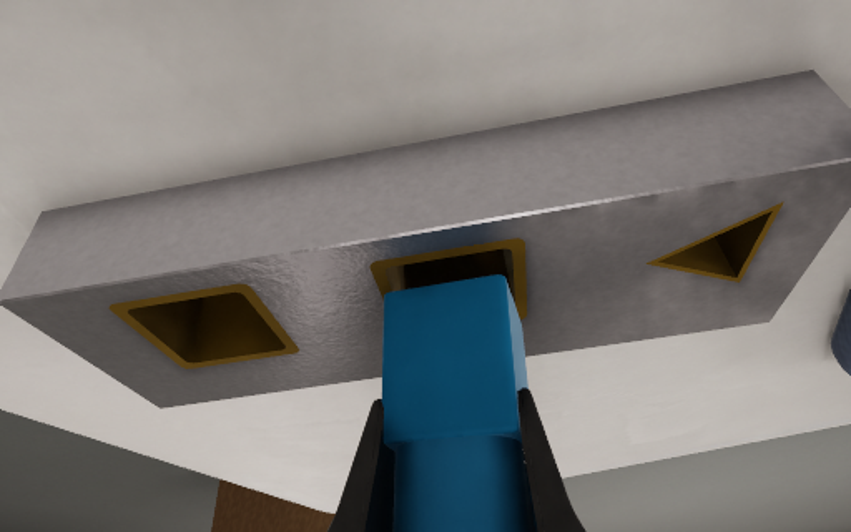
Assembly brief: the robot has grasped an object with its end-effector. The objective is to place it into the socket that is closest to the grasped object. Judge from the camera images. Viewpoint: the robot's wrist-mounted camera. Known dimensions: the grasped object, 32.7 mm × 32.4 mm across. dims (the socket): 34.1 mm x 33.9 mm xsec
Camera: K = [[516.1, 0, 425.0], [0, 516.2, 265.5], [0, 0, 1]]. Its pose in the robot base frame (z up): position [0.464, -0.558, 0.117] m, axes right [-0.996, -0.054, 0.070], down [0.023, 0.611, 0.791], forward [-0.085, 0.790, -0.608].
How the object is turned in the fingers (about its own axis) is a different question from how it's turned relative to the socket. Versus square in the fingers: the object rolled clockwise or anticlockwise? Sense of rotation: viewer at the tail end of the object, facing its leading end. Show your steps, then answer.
Across its leading end, its midline runs from [401, 319] to [514, 302]
Square in the fingers, that would run from [400, 316] to [515, 305]
So it's rolled about 6° anticlockwise
=> anticlockwise

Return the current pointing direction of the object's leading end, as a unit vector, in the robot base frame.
[-0.06, -0.08, -0.99]

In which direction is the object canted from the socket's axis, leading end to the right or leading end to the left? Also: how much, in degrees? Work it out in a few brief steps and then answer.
Leading end at [456, 311]
50 mm back along its center line: [465, 504]
If it were straight, that would be at [480, 500]
The difference has a component of 15.8 px to the left
At about 4.43 px/mm, that's 15.8 / 4.43 = 3.6 mm
Its tail end leans asin(3.6 / 50) = 4° that way, so its leading end points to the right
=> right, 4°

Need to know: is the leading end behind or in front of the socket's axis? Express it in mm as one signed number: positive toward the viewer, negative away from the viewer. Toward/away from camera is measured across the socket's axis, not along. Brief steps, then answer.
Leading end at [456, 311], socket at [454, 293]
Gap along the axis ≈ 5.7 mm
Pushed straight in, it lands at [454, 294]
Its miss has a component of 0.9 px away from the viewer
Scale that way ≈ 1.95 px/mm
Offset = 0.9 / 1.95 = 0.5 mm
=> -0.5

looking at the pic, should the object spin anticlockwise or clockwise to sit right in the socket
clockwise

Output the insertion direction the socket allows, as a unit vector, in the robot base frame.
[0.00, 0.00, -1.00]

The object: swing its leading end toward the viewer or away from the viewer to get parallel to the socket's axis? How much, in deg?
away, 4°

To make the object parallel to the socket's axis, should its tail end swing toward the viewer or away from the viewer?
toward

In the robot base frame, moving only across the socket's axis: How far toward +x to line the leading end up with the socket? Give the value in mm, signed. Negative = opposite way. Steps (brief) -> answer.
Move to the right ≈ 0.2 mm, along [-0.99, -0.17, 0.00]
Move away from the viewer ≈ -0.5 mm, along [-0.17, 0.99, 0.00]
x: 0.2 × -0.99 + -0.5 × -0.17 = -0.1 mm
=> -0.1

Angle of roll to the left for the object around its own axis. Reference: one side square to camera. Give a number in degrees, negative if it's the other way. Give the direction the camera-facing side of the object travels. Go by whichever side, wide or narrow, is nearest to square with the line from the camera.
13
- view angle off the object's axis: 62°
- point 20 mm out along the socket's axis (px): [462, 355]
